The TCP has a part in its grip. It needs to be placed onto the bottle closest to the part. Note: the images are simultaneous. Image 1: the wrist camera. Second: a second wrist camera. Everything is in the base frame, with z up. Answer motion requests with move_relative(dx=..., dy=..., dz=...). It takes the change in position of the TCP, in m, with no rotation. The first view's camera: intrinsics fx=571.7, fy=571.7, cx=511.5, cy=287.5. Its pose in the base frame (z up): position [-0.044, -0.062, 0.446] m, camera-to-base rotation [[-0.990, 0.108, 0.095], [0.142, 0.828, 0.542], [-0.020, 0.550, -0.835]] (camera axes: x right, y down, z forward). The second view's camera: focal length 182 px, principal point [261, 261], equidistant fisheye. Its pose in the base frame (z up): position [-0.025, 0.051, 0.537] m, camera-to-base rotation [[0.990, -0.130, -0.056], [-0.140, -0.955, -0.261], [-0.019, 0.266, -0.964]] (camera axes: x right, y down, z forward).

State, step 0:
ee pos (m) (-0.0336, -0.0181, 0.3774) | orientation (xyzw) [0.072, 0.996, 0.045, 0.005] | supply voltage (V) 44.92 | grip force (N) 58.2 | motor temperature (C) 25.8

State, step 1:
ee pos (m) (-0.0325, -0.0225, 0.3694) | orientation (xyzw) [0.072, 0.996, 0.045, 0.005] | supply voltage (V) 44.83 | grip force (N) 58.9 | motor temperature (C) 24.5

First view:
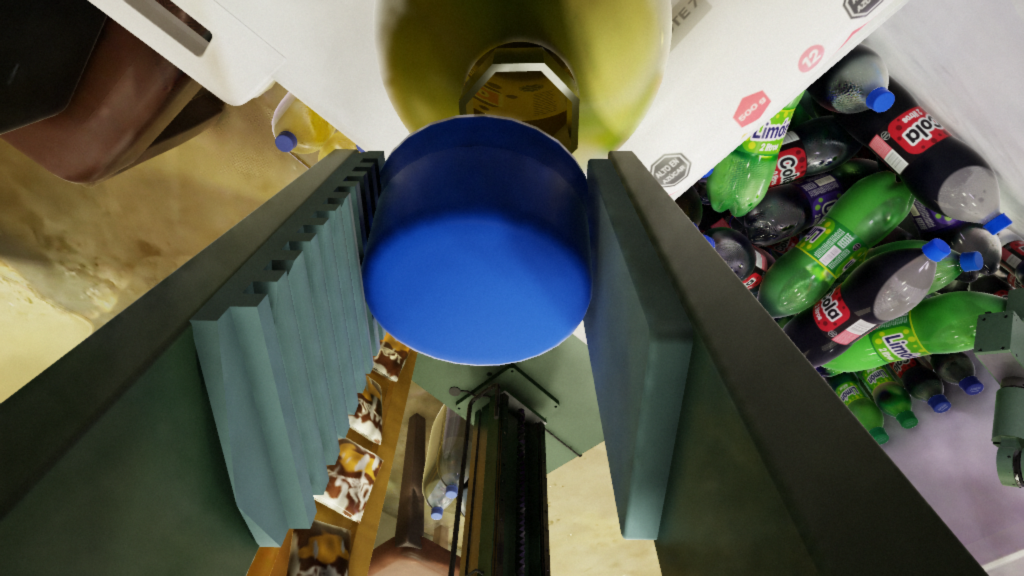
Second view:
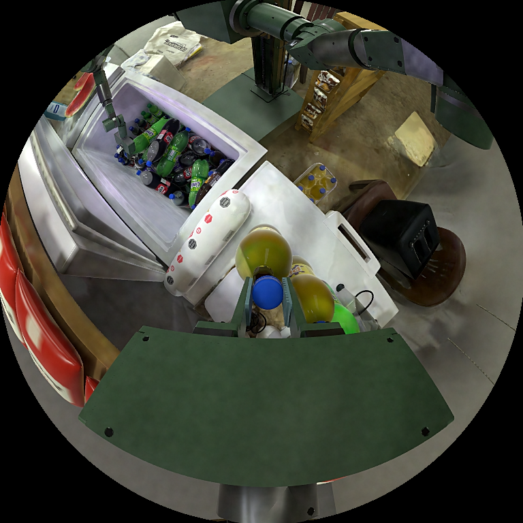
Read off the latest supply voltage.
44.83 V

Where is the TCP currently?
(-0.0325, -0.0225, 0.3694)

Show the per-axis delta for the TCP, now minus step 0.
(0.0011, -0.0044, -0.0080)
